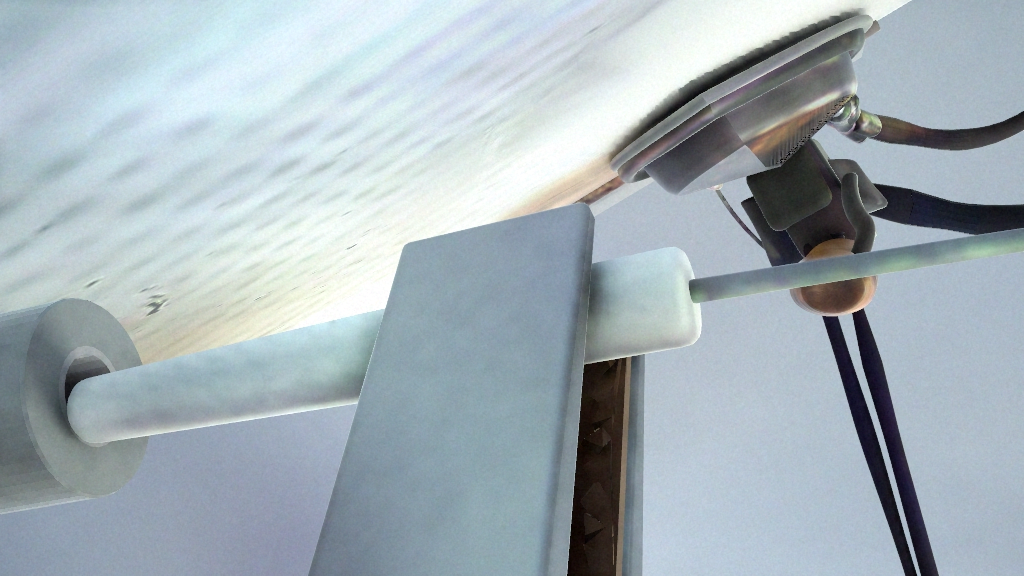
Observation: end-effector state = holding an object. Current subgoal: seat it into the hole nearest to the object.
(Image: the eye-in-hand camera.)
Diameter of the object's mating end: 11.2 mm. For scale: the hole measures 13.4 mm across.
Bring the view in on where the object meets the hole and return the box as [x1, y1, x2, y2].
[30, 226, 380, 576]
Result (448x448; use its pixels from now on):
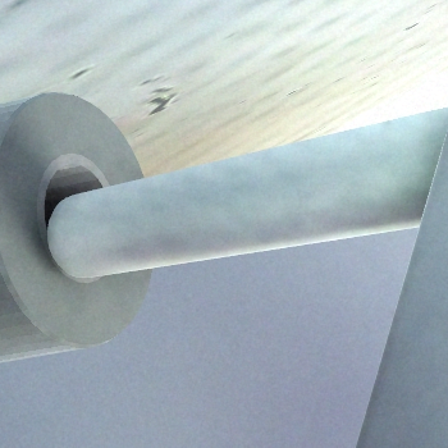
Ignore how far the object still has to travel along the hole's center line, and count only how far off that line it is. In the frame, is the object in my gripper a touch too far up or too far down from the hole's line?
down
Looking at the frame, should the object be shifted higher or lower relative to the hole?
Higher
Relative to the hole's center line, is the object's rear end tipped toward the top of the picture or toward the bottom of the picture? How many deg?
0°
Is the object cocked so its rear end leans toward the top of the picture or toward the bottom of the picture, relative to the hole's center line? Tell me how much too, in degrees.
0°
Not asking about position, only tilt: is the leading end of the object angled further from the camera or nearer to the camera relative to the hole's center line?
Further
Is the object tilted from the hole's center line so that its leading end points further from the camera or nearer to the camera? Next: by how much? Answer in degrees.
Further, 3°
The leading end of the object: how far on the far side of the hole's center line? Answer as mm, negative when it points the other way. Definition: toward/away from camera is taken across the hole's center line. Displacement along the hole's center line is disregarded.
-4.5
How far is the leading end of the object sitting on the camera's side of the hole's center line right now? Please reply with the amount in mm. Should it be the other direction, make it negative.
4.5
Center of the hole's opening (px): (79, 217)
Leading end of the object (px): (70, 238)
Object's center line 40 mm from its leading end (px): (359, 183)
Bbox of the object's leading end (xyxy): [41, 197, 97, 279]
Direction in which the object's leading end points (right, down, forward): [-0.93, 0.19, 0.33]
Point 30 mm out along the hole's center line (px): (294, 175)
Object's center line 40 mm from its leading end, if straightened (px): (368, 180)
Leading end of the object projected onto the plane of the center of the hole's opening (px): (60, 240)
